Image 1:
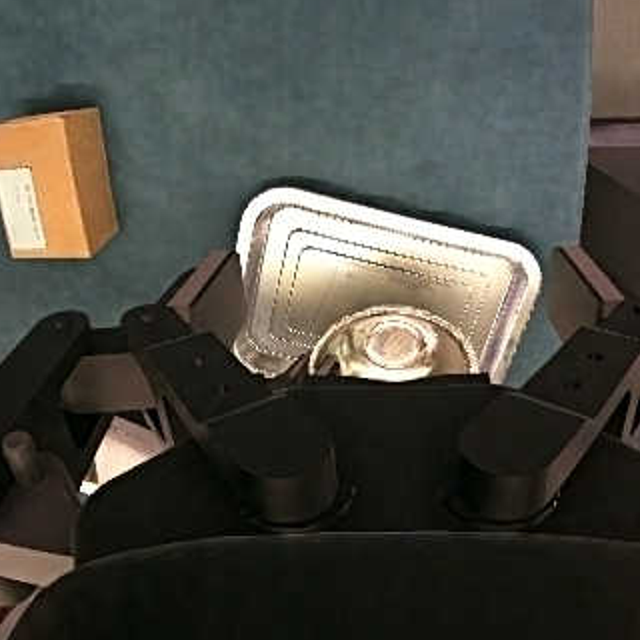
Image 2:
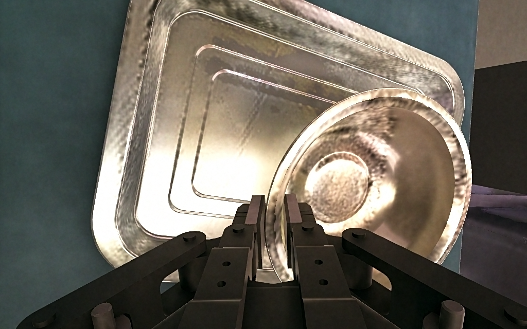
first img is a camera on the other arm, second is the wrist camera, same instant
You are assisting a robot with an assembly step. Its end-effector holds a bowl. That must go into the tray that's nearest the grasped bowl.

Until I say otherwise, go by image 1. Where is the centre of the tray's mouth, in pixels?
(376, 319)

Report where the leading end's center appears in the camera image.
(394, 344)

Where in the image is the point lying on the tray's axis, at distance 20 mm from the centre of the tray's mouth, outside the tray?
(376, 331)

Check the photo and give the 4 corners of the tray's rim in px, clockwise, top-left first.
(261, 194), (536, 263), (474, 416), (230, 362)

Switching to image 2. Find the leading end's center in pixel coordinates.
(337, 187)

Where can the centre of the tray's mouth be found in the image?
(316, 156)

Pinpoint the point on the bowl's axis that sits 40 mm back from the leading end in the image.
(375, 209)

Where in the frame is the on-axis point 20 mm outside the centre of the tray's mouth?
(332, 159)

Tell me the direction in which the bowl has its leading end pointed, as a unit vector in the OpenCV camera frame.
[-0.29, -0.22, 0.93]

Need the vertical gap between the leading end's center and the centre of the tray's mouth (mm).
4 mm

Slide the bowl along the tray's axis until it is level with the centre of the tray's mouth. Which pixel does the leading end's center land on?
(334, 186)

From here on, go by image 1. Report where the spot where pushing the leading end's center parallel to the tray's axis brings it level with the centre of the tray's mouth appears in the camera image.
(394, 342)

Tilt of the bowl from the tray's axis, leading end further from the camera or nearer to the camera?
nearer

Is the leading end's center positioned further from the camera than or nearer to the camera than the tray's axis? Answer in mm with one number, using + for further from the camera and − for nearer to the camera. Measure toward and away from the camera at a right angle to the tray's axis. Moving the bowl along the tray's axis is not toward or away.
23

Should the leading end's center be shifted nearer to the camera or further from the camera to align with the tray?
nearer

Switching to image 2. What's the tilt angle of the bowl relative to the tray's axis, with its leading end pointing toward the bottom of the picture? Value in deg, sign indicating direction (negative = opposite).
-6

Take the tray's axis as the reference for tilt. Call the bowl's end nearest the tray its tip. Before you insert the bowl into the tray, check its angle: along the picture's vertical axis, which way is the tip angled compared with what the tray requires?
Up
